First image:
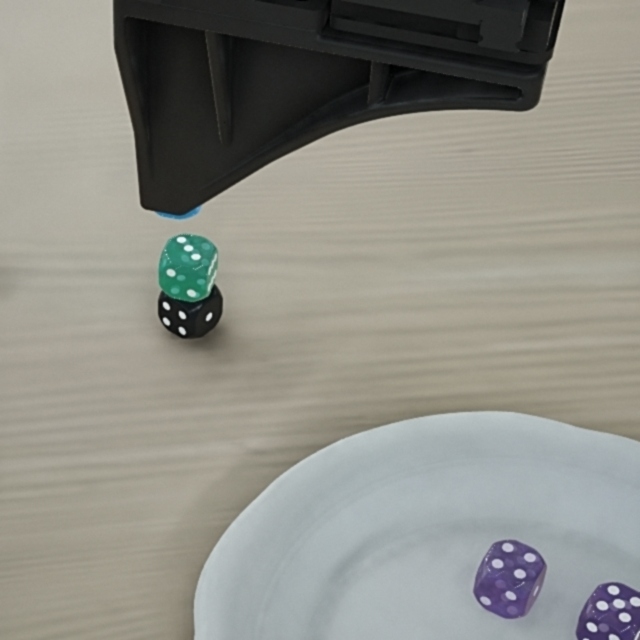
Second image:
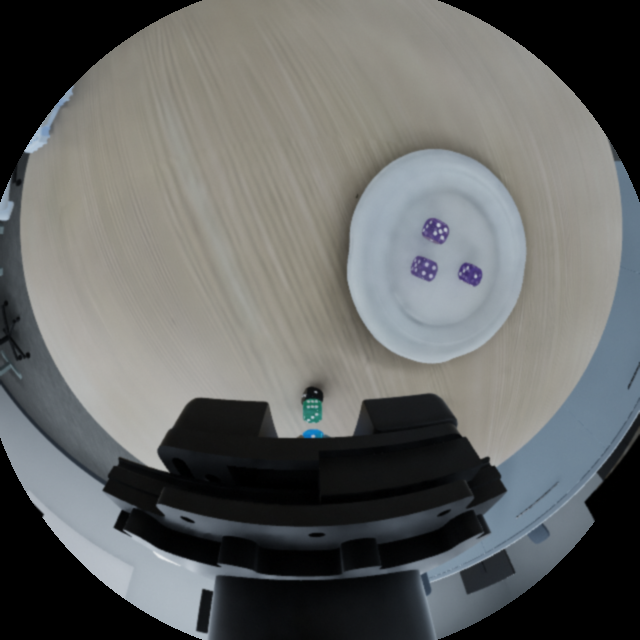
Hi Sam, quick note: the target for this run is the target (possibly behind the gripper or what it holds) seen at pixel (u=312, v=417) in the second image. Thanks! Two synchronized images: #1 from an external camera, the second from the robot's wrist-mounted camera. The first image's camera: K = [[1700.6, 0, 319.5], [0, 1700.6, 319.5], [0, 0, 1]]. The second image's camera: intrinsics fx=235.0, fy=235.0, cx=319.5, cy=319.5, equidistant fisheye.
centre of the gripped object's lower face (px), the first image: (177, 204)
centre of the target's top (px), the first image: (188, 248)
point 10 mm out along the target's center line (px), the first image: (188, 220)
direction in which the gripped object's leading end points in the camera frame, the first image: [-0.05, 0.74, 0.67]
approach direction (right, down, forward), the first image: [-0.06, 0.74, 0.67]
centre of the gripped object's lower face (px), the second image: (313, 435)
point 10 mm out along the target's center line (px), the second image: (312, 427)
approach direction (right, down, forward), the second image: [-0.05, -0.36, 0.93]
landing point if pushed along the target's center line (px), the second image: (312, 420)
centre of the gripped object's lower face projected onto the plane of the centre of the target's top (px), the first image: (177, 245)
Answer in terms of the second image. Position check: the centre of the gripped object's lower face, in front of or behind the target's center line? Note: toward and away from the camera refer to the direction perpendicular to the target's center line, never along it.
behind
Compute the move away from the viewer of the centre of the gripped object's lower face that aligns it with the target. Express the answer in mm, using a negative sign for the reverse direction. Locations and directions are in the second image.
-3.4
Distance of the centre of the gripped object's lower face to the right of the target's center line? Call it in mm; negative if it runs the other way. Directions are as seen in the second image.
-0.1
